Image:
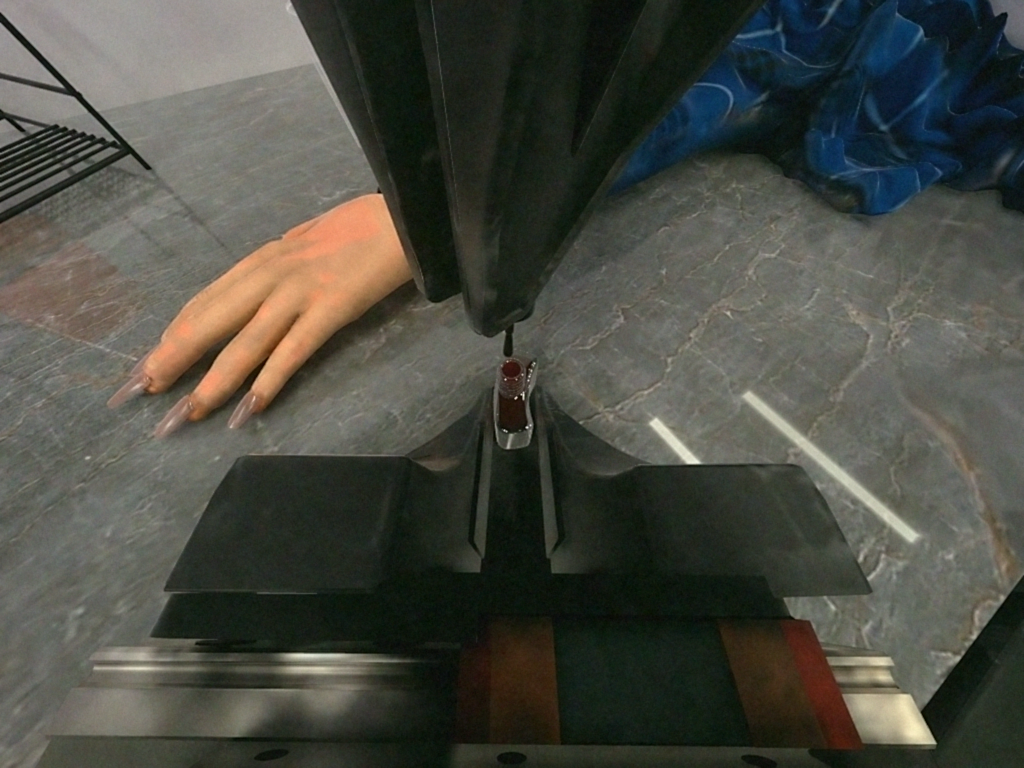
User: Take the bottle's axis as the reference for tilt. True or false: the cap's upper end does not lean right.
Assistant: false
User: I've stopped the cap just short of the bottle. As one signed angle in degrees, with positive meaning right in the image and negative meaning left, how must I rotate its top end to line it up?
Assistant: -4°
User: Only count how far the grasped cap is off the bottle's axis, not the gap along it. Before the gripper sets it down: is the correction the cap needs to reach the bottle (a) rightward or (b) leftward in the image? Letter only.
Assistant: a
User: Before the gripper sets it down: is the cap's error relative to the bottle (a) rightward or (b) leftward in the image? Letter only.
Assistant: b
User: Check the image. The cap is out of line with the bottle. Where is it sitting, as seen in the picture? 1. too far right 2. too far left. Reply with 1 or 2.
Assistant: 2
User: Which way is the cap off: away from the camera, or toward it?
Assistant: away
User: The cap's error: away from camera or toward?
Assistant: Away from the camera.
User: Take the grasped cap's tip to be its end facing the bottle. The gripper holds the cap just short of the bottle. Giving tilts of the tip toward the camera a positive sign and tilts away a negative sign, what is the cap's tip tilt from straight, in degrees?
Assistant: +3°
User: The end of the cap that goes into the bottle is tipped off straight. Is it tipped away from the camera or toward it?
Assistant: toward
